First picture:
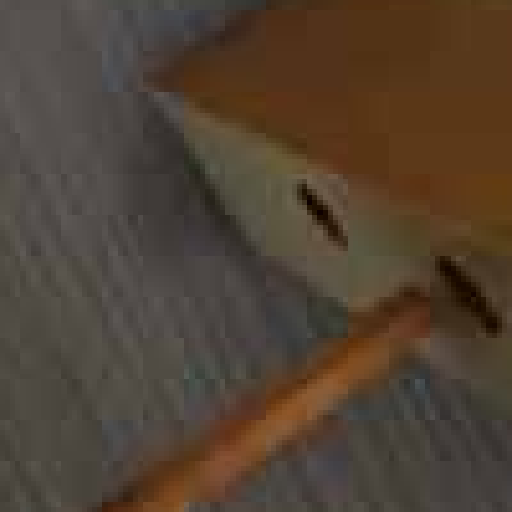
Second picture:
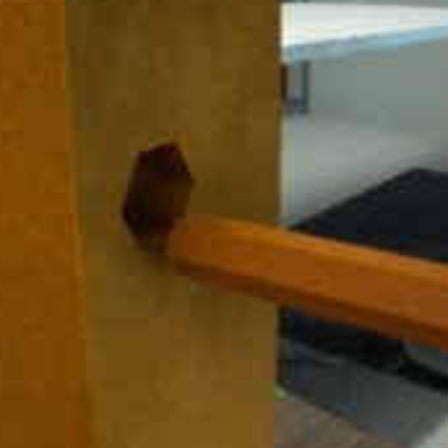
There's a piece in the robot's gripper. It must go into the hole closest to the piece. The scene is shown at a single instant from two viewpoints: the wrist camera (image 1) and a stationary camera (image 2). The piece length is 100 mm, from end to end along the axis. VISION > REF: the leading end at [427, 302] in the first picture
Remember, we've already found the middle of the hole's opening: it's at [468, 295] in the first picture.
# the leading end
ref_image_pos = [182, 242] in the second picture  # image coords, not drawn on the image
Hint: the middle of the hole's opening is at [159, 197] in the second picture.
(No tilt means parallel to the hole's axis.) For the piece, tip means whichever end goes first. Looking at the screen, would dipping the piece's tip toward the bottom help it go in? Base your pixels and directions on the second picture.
No
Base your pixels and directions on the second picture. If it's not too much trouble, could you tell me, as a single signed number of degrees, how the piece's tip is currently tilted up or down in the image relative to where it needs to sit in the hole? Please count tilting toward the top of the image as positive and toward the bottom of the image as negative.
-2.1°
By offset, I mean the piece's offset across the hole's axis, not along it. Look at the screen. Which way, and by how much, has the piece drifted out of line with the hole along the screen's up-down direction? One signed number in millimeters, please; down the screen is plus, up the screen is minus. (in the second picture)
+4.1 mm
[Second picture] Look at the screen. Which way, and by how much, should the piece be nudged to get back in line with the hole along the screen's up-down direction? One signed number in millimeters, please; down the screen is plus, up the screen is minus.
-4.1 mm
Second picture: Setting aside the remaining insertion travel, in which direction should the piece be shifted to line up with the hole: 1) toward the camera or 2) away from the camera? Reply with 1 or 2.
1
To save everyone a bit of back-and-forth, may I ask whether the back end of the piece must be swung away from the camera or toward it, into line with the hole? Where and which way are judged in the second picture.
Away
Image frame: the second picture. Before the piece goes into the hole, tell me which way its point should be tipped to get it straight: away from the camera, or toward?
Toward
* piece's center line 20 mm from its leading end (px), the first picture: [294, 399]
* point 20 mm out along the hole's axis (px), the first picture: [331, 396]
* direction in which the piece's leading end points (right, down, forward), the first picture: [0.81, -0.58, 0.08]
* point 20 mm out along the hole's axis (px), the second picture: [313, 235]
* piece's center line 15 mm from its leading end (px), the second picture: [296, 268]
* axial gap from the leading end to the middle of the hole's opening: 0.35 cm
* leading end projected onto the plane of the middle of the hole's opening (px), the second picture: [159, 235]
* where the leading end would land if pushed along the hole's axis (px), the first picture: [450, 285]
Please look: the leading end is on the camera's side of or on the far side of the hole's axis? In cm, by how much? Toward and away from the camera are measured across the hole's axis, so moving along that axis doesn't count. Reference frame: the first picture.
0.39 cm to the far side
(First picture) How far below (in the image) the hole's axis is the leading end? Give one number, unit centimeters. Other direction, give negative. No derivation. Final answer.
-0.23
